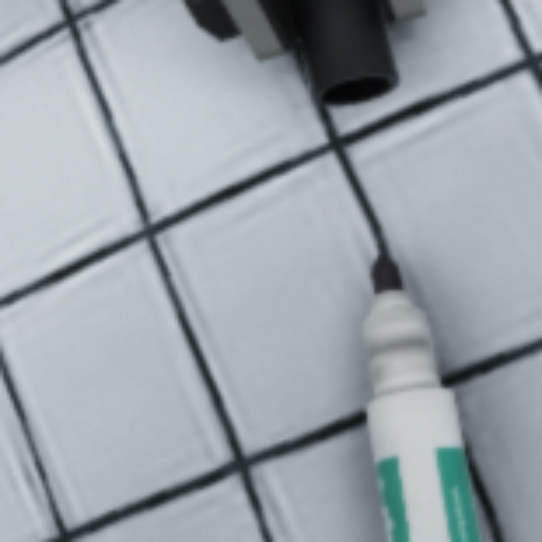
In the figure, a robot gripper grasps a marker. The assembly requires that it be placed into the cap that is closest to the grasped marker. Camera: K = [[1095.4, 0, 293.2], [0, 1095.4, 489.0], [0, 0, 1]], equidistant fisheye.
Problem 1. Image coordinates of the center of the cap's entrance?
[356, 90]

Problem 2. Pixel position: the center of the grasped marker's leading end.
[381, 252]

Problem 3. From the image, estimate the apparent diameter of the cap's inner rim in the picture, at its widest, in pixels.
71

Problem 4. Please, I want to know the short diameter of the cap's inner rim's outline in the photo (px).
23

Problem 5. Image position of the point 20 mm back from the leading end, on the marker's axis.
[402, 364]

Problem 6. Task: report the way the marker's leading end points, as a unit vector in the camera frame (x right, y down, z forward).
[-0.16, -0.98, 0.13]

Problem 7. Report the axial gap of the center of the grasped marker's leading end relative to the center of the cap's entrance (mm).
28

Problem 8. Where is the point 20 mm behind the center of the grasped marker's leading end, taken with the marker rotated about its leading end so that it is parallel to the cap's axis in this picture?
[406, 366]

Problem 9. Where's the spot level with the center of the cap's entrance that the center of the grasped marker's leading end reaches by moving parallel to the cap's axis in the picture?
[346, 102]

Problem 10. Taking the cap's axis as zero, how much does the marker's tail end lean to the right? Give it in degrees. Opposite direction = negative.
-1

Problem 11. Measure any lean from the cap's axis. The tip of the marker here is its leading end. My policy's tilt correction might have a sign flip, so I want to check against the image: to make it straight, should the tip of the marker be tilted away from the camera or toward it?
The tip should be tilted toward the camera.

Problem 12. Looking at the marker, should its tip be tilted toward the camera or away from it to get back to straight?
toward

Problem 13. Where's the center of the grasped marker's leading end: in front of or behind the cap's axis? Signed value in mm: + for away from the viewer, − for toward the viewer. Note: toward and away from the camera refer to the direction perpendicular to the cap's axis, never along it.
5

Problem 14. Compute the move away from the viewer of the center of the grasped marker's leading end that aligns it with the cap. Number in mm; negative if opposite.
-5
